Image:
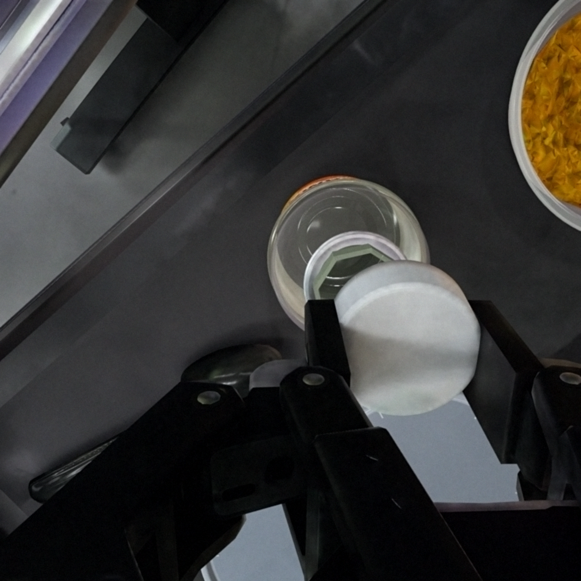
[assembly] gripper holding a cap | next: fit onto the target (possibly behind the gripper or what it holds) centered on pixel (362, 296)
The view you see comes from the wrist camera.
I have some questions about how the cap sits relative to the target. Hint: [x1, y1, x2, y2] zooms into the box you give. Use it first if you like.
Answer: [260, 210, 540, 490]
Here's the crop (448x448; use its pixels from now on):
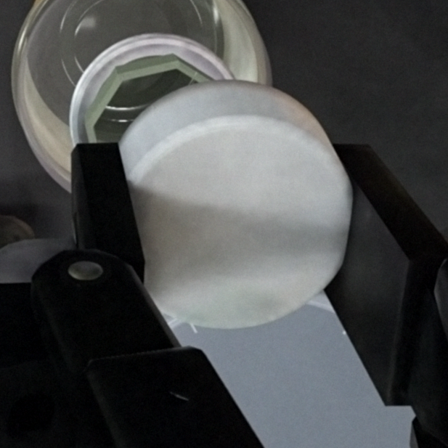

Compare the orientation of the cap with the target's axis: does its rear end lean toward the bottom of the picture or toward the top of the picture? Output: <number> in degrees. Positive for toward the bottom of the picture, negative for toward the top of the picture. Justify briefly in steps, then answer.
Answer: Leading end at (220, 184)
10 mm back along its center line: (231, 216)
If it were straight, that would be at (230, 201)
The difference has a component of 14.6 px toward the bottom of the picture
At about 6.78 px/mm, that's 14.6 / 6.78 = 2.2 mm
Its rear end leans asin(2.2 / 10) = 13° that way, so its leading end points toward the top of the picture
Answer: +13

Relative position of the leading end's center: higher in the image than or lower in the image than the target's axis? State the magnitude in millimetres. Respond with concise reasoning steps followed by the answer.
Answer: Leading end at (220, 184), target at (163, 138)
Gap along the axis ≈ 36.6 mm
Pushed straight on, it lands at (192, 135)
Its miss has a component of 3.3 px toward the top of the picture
Scale that way ≈ 5.31 px/mm
Offset = 3.3 / 5.31 = 0.6 mm
Answer: 0.6 mm higher

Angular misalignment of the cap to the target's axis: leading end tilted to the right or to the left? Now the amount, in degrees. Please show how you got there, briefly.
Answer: Leading end at (220, 184)
10 mm back along its center line: (231, 216)
If it were straight, that would be at (230, 201)
The difference has a component of 1.2 px to the right
At about 7.03 px/mm, that's 1.2 / 7.03 = 0.2 mm
Its rear end leans asin(0.2 / 10) = 1° that way, so its leading end points to the left
Answer: 1° left
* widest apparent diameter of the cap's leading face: 230 px
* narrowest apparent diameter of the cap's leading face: 202 px
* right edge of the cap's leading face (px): (335, 184)
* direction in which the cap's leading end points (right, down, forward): [-0.01, -0.40, 0.92]
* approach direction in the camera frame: [0.01, -0.20, 0.98]
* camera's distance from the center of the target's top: 20.2 cm
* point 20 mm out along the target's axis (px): (174, 163)
